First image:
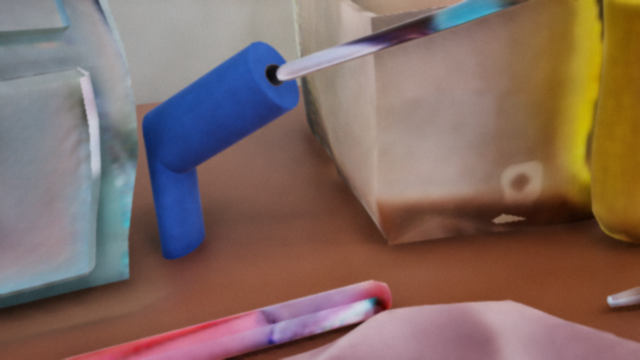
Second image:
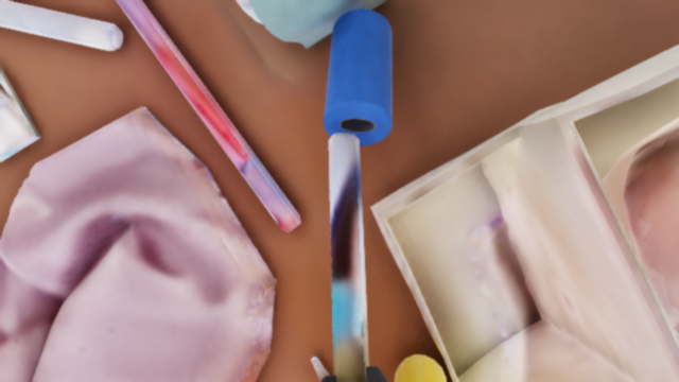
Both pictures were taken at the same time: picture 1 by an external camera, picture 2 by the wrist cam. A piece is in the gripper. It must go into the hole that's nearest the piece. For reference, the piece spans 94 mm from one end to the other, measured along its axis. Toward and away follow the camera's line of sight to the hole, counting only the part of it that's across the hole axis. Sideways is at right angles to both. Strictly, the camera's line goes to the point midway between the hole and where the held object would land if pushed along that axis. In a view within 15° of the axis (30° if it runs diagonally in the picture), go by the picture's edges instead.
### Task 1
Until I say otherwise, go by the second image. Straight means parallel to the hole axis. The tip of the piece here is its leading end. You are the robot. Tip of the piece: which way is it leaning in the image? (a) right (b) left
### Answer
b
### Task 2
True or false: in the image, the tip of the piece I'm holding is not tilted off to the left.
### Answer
False
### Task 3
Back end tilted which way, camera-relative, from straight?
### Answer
Away from the camera.
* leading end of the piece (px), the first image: (280, 74)
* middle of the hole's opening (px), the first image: (275, 74)
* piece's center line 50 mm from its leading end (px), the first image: (465, 9)
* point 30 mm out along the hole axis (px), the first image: (366, 17)
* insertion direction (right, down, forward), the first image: [-0.78, 0.42, 0.46]
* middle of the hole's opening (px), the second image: (357, 125)
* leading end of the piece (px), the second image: (343, 134)
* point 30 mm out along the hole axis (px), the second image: (353, 214)
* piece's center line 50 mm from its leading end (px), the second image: (348, 310)
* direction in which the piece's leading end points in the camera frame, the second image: [-0.02, -0.94, 0.33]
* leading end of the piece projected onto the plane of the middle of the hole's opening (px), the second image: (344, 125)
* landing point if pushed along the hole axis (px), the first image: (270, 80)
